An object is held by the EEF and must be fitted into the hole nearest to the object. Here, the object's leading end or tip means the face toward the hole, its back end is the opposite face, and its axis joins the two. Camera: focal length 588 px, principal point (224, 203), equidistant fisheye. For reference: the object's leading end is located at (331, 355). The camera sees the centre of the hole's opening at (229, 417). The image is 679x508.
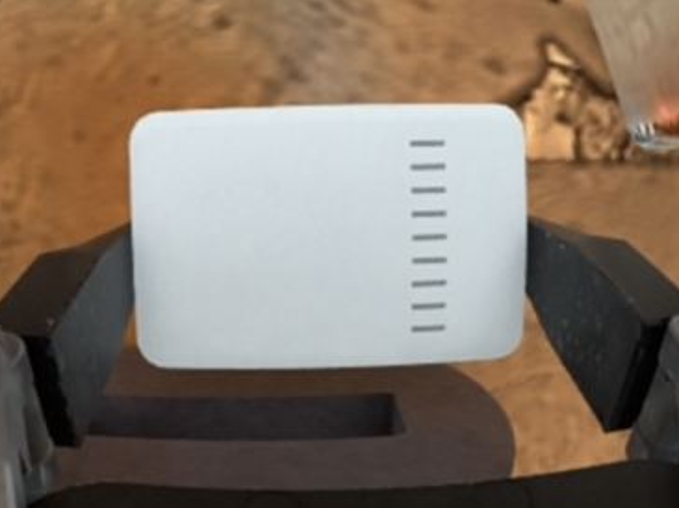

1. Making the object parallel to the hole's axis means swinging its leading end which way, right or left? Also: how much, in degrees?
1° right
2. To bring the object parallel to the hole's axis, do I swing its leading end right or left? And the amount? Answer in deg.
1° right
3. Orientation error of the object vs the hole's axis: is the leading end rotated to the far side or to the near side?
Near side
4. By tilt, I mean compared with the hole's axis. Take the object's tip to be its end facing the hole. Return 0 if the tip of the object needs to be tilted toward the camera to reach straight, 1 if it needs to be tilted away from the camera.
1
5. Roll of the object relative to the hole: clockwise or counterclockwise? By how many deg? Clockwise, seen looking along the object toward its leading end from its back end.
1° counterclockwise
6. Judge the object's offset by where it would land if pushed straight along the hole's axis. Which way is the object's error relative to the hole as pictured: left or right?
Right
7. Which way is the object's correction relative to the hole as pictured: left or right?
Left
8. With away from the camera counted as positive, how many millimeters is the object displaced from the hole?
-8 mm
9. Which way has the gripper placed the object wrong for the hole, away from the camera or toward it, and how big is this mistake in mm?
Toward the camera, 8 mm.
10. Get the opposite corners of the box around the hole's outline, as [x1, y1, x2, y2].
[52, 392, 408, 435]
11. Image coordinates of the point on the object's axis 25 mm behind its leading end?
(330, 240)
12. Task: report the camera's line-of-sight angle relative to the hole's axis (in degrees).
64
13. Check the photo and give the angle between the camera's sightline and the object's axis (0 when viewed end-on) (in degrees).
73
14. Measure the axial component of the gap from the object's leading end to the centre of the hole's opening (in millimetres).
18
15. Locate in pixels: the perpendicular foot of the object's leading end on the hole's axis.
(224, 347)
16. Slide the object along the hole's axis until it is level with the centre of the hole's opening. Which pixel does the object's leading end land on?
(331, 429)
